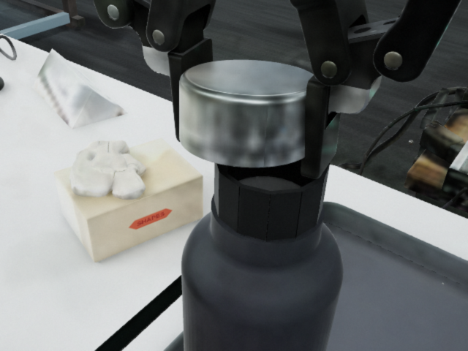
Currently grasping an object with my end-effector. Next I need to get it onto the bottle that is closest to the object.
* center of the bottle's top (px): [272, 158]
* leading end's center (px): [247, 138]
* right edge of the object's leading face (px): [314, 143]
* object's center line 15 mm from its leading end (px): [249, 100]
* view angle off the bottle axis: 56 degrees
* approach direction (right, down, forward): [-0.03, 0.81, 0.59]
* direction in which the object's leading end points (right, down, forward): [-0.04, 0.89, 0.45]
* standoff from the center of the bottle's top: 8.8 mm
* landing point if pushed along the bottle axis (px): [246, 158]
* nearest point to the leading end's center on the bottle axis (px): [274, 139]
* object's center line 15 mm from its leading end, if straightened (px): [249, 102]
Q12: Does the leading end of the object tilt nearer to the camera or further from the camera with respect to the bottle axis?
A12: nearer
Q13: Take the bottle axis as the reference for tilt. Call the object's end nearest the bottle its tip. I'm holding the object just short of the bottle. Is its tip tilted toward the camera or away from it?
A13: Toward the camera.
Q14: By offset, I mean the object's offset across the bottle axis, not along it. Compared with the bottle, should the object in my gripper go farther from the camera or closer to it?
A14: It should go farther from the camera.
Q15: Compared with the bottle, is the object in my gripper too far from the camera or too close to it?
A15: It's too close to the camera.
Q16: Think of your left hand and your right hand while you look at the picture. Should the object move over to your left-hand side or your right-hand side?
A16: It should move over to the right-hand side.
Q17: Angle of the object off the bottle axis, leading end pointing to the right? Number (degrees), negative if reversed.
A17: 0
